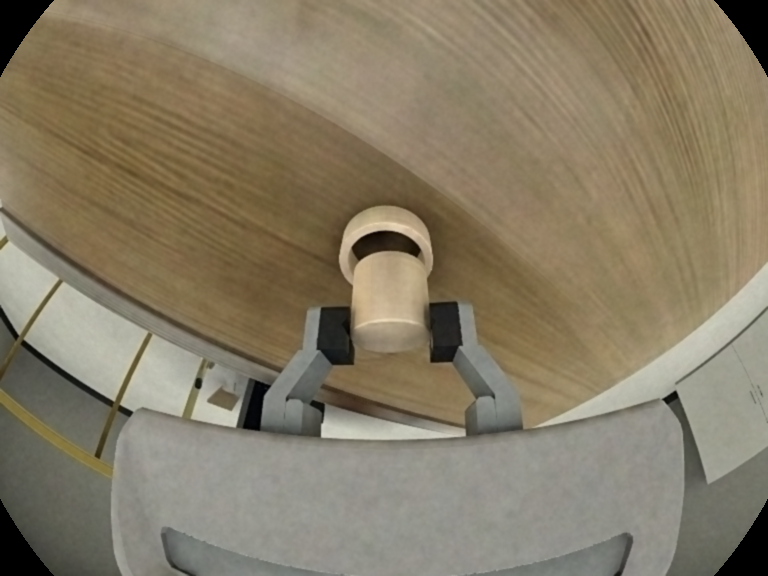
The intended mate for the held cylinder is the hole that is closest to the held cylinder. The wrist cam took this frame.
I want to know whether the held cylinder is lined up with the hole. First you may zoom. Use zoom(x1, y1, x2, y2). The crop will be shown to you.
zoom(270, 180, 470, 380)
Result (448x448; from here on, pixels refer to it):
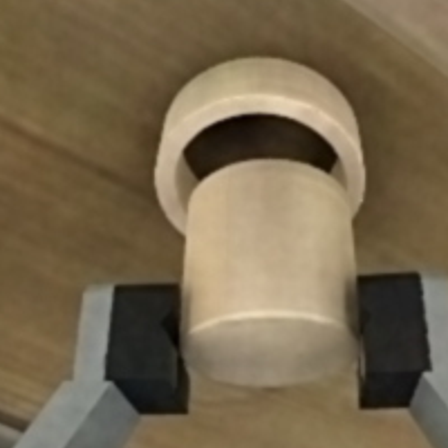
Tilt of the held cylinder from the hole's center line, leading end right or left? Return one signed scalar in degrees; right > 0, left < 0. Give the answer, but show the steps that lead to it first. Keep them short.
Leading end at (269, 208)
20 mm back along its center line: (269, 306)
If it were straight, that would be at (268, 290)
The difference has a component of 2.5 px right
At about 6.15 px/mm, that's 2.5 / 6.15 = 0.4 mm
Its rear end leans asin(0.4 / 20) = 1° that way, so its leading end points left
Answer: -1
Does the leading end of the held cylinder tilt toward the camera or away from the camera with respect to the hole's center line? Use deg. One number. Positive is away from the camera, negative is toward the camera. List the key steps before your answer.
If it were straight, the held cylinder would be seen about 41° from end-on
It's seen about 54° from end-on
Its rear end leans 54 - 41 = 13° away from the camera, so its leading end points toward the camera
Answer: -13
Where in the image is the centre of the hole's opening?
(259, 186)
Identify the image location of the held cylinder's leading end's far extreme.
(267, 251)
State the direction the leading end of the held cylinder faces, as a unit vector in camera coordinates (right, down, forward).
[0.00, -0.84, 0.54]
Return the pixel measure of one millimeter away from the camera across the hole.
4.1
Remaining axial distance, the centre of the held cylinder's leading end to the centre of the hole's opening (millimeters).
7.2 mm
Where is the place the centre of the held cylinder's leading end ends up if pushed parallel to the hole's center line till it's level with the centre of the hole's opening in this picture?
(269, 183)
